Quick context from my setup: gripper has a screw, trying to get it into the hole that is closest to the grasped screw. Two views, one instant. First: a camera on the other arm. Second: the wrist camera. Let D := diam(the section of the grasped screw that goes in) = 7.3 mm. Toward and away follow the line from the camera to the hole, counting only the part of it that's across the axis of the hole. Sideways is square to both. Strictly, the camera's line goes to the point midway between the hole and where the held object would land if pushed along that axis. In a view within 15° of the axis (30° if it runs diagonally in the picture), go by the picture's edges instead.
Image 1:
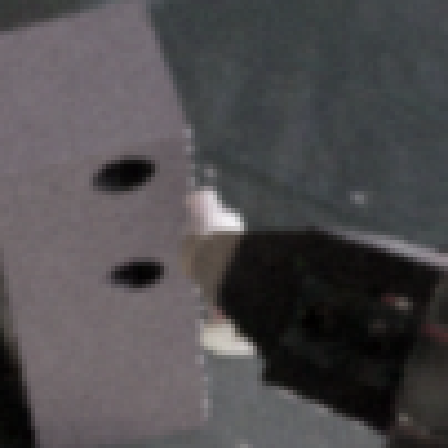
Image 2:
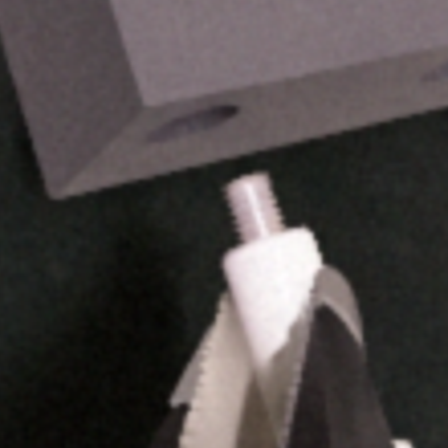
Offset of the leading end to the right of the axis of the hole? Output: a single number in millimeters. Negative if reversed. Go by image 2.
2.6
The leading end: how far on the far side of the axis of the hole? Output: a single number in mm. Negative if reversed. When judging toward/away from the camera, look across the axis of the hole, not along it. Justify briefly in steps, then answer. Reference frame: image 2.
Image 2: leading end at (243, 177), hole at (191, 124)
Image 1: leading end at (200, 194), hole at (123, 175)
Let g be the gap along the axis, d the offset away from image 2's camera, and s the offset to the right in image 2
s ≈ 2.6 mm
In image 2 it looks 5.0 mm out along the axis: 0.98 g + 0.21 d = 5.0
In image 1 it looks 8.4 mm across the axis (right is positive): -0.93 d + 0.36 s = 8.4
Solving: g = 6.8 mm, d = -8.0 mm
Final answer: -8.0
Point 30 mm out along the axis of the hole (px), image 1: (182, 350)
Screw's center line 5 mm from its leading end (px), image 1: (210, 223)
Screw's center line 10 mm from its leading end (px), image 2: (285, 304)
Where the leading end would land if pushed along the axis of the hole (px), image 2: (216, 94)
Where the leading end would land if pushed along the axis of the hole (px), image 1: (186, 156)
